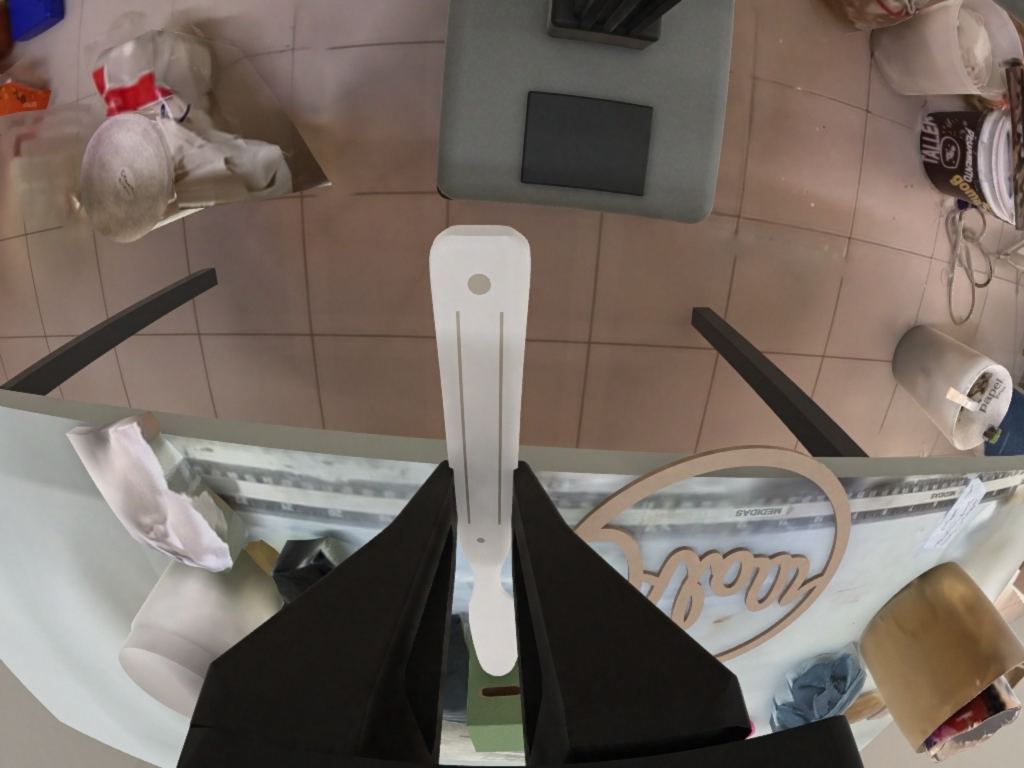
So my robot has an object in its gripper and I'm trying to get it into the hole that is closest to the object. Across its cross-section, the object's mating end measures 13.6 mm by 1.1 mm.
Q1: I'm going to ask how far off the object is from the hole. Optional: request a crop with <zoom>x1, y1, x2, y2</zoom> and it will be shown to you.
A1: <zoom>400, 570, 560, 730</zoom>
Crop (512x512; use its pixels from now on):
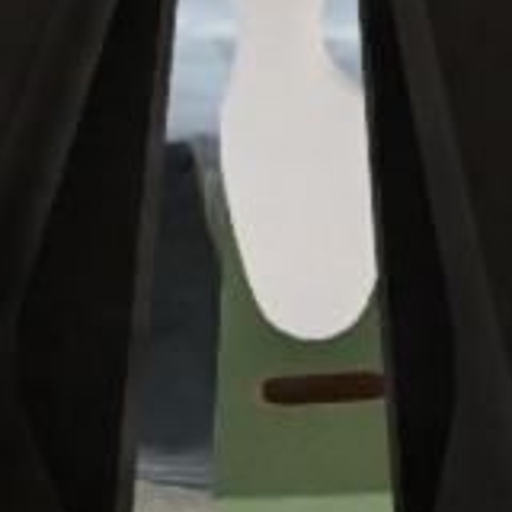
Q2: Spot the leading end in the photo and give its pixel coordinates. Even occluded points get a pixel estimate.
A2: (311, 335)
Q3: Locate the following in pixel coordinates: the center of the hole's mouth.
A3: (324, 388)
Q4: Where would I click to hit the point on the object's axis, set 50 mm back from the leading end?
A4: (310, 195)
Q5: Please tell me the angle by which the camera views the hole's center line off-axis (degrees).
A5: 30°
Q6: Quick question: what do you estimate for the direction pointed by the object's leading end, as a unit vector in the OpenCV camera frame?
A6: [-0.02, 0.78, 0.62]
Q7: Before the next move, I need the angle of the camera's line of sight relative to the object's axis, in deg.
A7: 19°
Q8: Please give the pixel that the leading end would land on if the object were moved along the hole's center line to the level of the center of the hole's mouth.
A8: (323, 388)
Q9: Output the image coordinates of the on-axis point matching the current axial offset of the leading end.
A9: (312, 334)
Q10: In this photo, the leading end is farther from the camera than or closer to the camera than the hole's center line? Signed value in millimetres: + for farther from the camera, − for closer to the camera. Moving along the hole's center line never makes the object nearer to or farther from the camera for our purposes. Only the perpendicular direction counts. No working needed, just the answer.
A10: 0.0
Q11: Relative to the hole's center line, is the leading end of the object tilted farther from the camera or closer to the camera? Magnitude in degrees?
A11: Farther, 14°
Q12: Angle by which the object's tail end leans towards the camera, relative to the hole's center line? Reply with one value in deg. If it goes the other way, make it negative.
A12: 14
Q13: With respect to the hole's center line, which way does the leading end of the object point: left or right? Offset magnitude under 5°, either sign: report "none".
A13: none
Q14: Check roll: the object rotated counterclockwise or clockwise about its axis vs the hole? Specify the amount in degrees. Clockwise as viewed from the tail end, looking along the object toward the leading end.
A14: Clockwise, 2°
